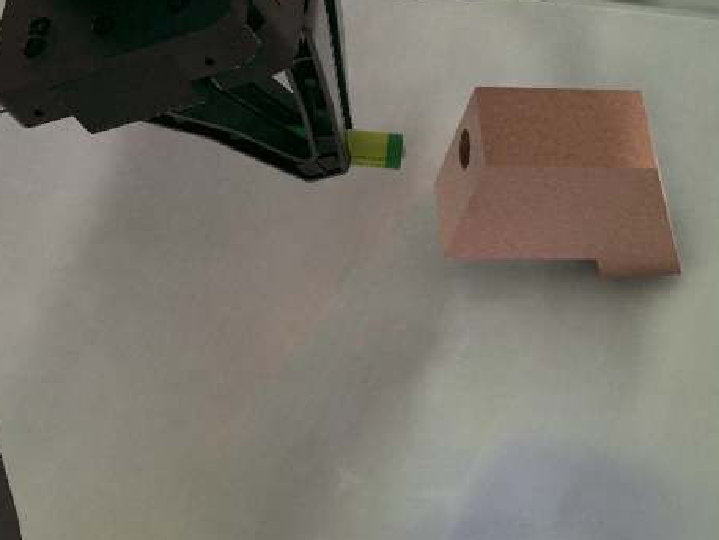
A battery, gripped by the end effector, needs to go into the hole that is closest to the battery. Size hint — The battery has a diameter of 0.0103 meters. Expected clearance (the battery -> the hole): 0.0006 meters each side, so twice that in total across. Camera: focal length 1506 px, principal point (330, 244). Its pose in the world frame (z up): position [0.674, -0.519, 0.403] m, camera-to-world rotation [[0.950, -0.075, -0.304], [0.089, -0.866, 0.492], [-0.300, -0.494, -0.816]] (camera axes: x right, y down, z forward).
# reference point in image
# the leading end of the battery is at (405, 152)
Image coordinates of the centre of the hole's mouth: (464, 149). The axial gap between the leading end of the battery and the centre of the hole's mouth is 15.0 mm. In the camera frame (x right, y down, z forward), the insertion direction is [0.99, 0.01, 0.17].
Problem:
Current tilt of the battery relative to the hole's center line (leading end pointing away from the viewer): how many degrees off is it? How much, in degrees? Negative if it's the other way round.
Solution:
-11
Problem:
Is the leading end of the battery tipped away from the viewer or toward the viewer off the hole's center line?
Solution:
toward
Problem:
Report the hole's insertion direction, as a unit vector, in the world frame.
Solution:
[0.88, 0.17, -0.44]
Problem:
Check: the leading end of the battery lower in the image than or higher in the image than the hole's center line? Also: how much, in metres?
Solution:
lower, 0.001 m
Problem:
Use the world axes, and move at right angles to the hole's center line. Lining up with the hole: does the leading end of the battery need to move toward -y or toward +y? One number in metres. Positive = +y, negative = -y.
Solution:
-0.003
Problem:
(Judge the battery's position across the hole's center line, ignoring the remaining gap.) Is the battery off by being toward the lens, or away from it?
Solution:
Away from the lens, 8 mm.
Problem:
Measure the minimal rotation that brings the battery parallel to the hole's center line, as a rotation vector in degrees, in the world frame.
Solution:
[3, 7, 9]
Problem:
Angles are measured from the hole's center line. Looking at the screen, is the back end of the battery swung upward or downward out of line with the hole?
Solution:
upward
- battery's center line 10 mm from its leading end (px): (369, 149)
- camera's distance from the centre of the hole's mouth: 41.7 cm
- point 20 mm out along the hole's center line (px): (393, 147)
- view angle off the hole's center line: 75 degrees
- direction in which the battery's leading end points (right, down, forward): [1.00, 0.09, -0.01]
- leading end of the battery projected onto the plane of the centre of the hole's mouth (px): (457, 153)
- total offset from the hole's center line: 0.008 m
